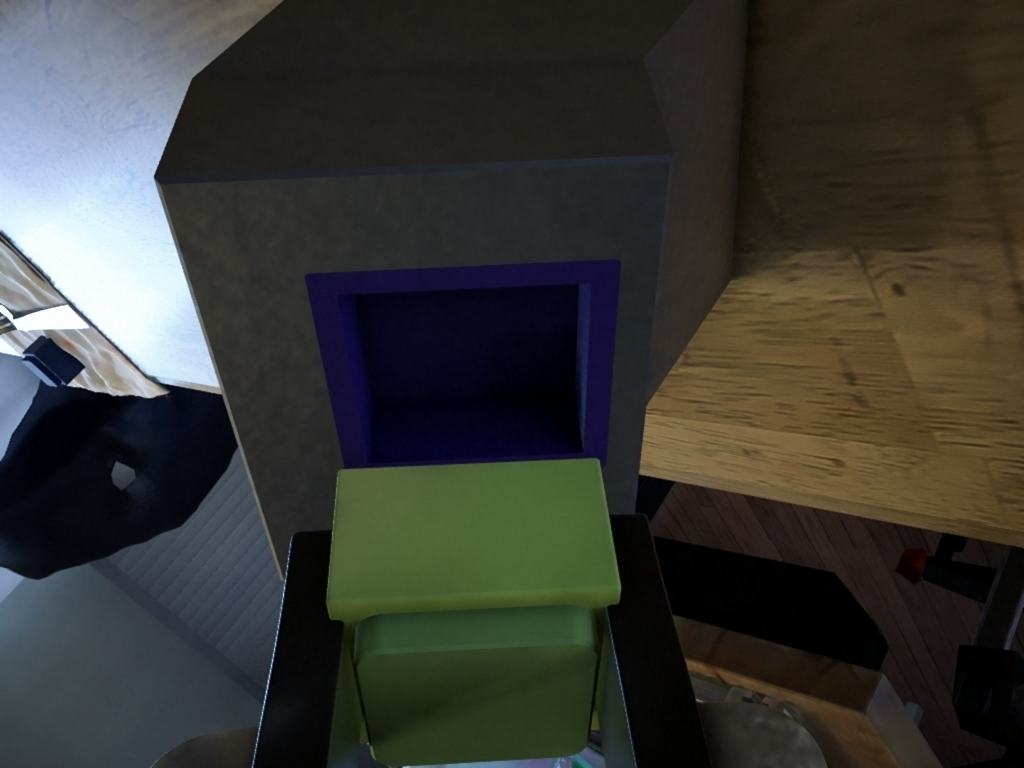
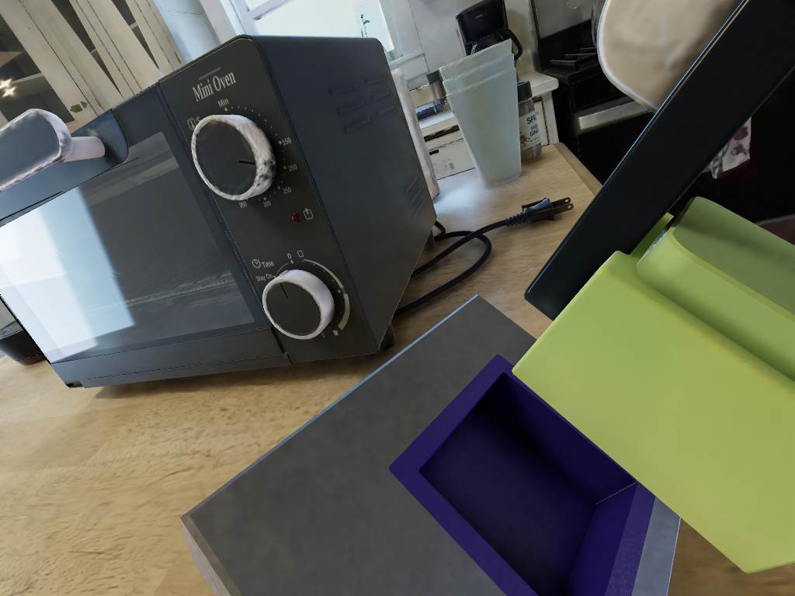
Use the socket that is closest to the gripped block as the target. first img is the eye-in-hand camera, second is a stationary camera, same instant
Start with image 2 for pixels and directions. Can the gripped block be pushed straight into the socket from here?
Yes. It's lined up and straight, so slide it straight in.

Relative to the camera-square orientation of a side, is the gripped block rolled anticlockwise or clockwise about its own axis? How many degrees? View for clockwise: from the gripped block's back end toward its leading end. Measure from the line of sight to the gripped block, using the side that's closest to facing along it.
anticlockwise, 15°
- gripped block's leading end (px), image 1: [472, 543]
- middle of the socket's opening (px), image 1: [470, 380]
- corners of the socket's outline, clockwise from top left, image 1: [337, 295], [591, 283], [583, 452], [368, 463]
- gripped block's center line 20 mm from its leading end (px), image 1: [478, 679]
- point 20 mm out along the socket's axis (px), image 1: [473, 479]
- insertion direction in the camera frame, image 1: [-0.05, -0.69, 0.72]
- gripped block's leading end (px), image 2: [642, 393]
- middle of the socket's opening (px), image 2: [536, 476]
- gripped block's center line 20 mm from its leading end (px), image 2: [767, 301]
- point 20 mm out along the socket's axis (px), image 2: [598, 430]
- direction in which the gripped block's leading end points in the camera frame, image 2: [-0.30, 0.70, 0.65]
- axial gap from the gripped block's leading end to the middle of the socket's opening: 31.1 mm
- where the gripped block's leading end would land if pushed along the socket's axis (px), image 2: [534, 474]
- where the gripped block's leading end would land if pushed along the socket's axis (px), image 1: [467, 380]
